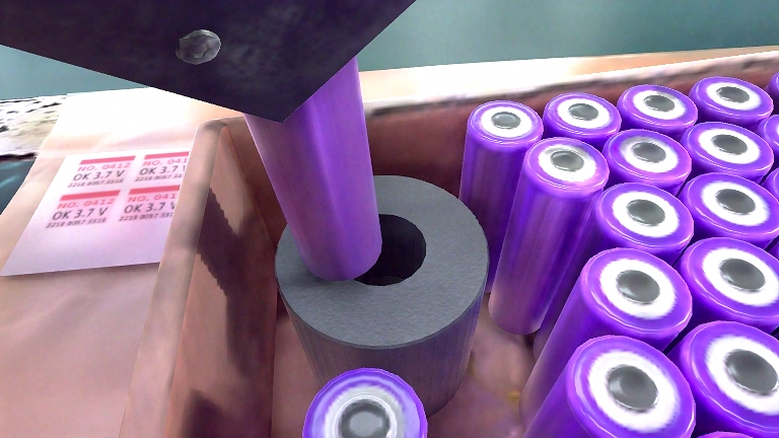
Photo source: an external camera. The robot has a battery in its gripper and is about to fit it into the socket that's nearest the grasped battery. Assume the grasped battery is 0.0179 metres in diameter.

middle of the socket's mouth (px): (381, 247)
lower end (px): (342, 248)
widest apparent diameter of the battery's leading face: 81 px
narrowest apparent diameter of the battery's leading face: 66 px
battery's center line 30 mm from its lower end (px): (316, 151)
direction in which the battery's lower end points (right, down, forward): [0.07, 0.60, 0.79]
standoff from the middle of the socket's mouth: 0.2 cm
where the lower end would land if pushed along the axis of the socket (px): (343, 253)
